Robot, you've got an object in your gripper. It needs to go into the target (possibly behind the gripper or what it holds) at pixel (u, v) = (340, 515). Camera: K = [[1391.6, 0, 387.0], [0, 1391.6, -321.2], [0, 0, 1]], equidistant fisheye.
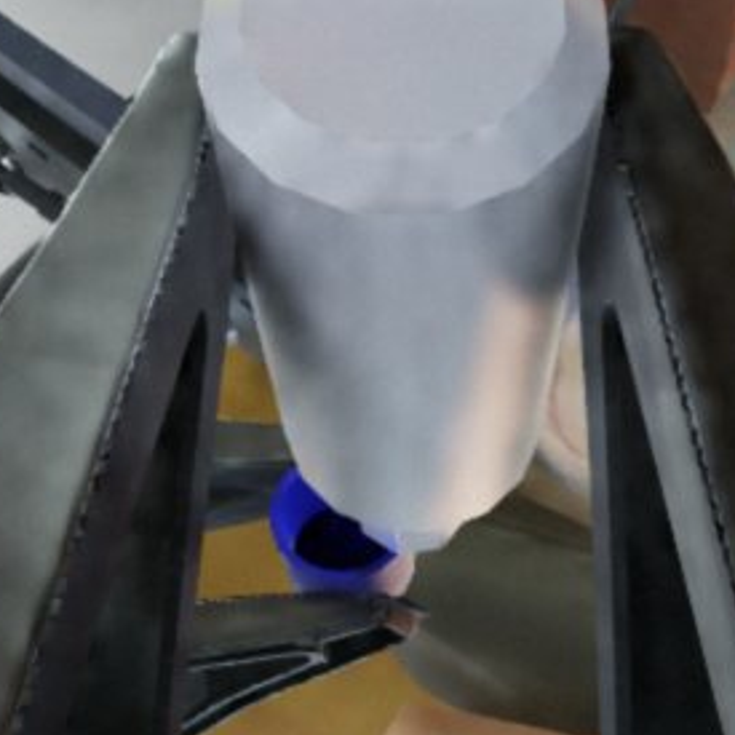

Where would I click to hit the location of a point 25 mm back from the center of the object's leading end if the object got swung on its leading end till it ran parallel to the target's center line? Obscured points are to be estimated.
(408, 437)
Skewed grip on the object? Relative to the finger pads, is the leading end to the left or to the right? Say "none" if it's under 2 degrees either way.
none
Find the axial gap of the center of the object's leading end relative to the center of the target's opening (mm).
5.4 mm
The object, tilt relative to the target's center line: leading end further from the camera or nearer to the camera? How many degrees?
0 degrees
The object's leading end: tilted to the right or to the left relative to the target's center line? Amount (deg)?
0 degrees
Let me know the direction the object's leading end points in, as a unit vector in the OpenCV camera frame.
[0.02, 0.77, 0.63]
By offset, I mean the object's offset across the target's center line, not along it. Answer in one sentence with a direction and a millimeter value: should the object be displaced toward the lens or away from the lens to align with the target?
It should be displaced 1.1 mm away from the lens.
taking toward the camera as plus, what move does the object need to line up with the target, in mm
-1.1 mm
